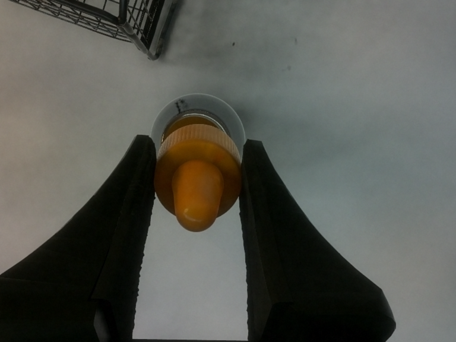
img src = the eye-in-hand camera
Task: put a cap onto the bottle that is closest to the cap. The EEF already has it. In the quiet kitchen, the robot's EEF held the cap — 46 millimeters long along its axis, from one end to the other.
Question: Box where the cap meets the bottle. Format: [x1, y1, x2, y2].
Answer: [110, 70, 270, 230]
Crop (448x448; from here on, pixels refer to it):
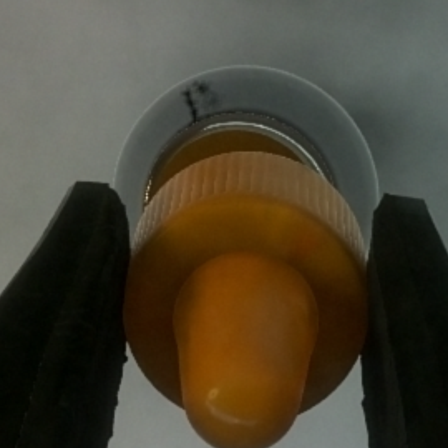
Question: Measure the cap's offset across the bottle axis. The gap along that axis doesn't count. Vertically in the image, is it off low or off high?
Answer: Low
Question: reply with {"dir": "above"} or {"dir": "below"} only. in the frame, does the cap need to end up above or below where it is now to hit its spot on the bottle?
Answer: {"dir": "above"}
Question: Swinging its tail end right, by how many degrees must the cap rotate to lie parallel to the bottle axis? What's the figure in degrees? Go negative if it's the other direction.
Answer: 0
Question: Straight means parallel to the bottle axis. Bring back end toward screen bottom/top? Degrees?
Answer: Toward screen top, 14°
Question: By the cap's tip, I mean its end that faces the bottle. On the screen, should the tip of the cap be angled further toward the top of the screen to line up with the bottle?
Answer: No
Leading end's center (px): (249, 263)
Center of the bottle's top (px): (236, 217)
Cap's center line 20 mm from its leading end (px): (246, 318)
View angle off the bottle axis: 3 deg
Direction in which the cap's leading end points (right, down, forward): [-0.05, -0.34, 0.94]
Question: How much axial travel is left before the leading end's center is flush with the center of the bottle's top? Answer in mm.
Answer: Unclear from nearly end-on: roughly 1 to 18 mm. A side view would help.
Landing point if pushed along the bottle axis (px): (250, 256)
